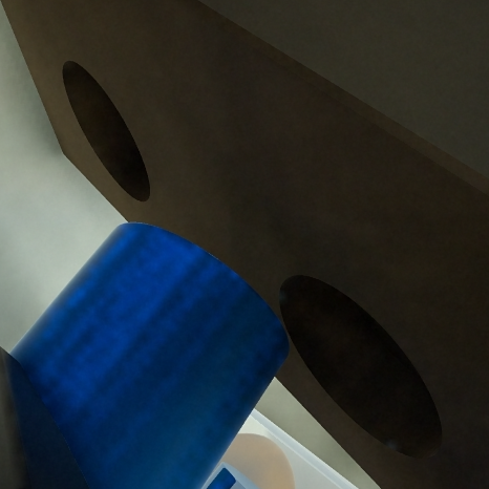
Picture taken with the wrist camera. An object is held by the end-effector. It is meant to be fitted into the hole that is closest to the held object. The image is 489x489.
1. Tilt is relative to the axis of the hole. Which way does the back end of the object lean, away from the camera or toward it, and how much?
Toward the camera, 3 degrees.
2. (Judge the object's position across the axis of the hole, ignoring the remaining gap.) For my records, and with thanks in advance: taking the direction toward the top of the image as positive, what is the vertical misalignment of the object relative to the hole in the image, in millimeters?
+20 mm
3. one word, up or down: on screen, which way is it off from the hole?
up
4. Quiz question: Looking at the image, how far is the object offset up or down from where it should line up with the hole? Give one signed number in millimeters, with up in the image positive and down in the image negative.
+20 mm
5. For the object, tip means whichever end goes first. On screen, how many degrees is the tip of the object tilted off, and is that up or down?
18°, up
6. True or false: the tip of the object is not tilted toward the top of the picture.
False
